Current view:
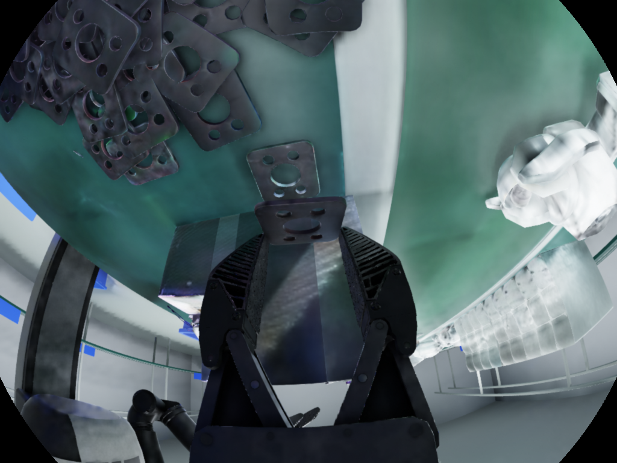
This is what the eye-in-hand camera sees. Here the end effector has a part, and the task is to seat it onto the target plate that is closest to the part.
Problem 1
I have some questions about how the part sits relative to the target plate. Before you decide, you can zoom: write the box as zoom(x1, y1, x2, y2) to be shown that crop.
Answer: zoom(170, 120, 350, 300)
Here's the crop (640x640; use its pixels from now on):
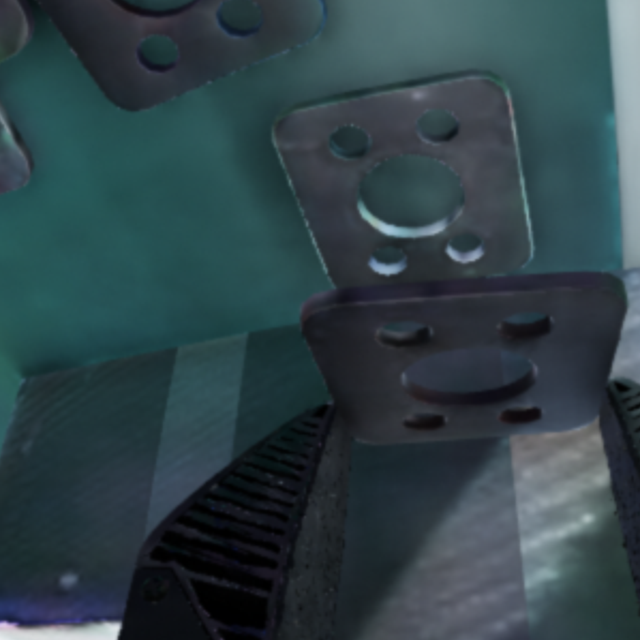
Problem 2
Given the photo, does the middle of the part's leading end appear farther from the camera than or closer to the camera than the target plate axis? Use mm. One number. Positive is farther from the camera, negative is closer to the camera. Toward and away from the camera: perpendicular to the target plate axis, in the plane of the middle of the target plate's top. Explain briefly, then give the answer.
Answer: Leading end at [468, 365], target plate at [411, 198]
Gap along the axis ≈ 54.0 mm
Pushed straight on, it lands at [455, 176]
Its miss has a component of 19.4 px closer to the camera
Scale that way ≈ 3.41 px/mm
Offset = 19.4 / 3.41 = 5.7 mm
So: -5.7
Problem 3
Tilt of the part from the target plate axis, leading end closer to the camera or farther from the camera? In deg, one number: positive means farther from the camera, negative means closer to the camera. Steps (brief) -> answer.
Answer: If it were straight, the part would be seen about 51° from end-on
It's seen about 64° from end-on
Its tail end leans 64 - 51 = 13° farther from the camera, so its leading end points closer to the camera
So: -13
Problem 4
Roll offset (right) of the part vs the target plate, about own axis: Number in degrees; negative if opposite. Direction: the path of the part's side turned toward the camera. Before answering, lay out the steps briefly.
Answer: Across its leading end, its midline runs from [326, 375] to [610, 355]
Matched to the target plate, that would run from [330, 382] to [611, 348]
So it's rolled about 7° right
So: 7
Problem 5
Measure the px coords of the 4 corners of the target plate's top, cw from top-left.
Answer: [261, 116], [507, 69], [538, 270], [336, 302]
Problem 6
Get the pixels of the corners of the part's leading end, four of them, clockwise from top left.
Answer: [290, 292], [632, 268], [594, 417], [353, 434]
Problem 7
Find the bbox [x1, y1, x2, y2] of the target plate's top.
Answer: [261, 69, 538, 302]
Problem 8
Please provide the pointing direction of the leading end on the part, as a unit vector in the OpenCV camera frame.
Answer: [-0.07, -0.91, 0.40]
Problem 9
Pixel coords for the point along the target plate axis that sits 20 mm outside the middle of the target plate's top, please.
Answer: [411, 258]
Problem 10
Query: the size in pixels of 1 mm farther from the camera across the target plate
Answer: 3.3
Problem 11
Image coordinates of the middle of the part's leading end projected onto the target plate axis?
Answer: [413, 387]
